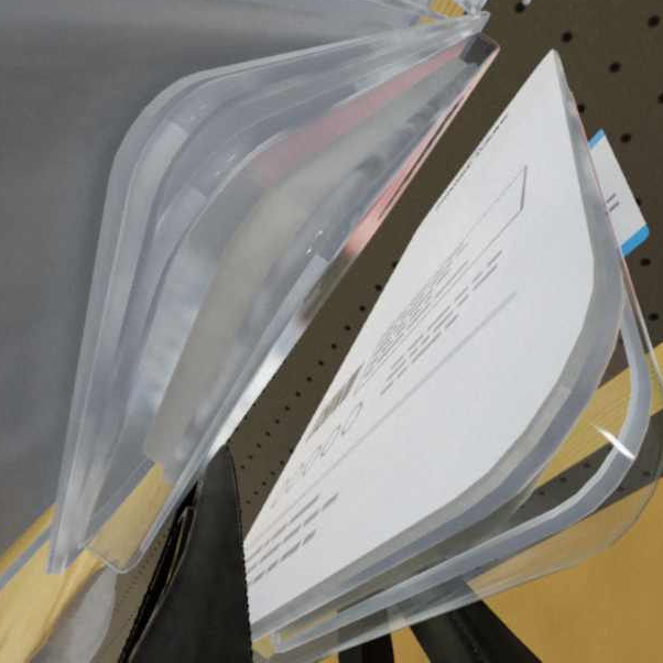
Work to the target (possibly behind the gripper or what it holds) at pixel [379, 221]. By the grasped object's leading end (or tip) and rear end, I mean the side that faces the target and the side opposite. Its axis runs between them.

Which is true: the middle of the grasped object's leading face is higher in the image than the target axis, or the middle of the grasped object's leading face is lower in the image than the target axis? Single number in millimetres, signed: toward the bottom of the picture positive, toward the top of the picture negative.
-5.4
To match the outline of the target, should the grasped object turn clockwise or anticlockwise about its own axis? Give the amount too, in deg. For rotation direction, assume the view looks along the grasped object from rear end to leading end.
anticlockwise, 0.2°
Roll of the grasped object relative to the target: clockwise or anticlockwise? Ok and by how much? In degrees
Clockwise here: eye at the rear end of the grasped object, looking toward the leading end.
clockwise, 0.2°
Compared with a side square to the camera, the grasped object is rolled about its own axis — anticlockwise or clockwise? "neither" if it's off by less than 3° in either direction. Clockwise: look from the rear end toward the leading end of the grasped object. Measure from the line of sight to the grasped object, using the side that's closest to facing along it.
anticlockwise
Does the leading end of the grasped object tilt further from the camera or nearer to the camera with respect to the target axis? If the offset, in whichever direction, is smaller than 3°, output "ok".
ok
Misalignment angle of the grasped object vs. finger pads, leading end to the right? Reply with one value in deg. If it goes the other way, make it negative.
-65.5
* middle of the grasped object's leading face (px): [435, 238]
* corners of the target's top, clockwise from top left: [504, 44], [387, 215], [119, 591], [319, 271]
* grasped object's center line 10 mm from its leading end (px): [463, 256]
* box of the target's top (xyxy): [119, 44, 504, 591]
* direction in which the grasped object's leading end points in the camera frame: [-0.82, -0.57, 0.07]
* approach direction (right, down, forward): [-0.82, -0.57, 0.06]
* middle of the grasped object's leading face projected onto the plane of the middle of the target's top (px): [389, 207]
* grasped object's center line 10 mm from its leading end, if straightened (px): [463, 256]
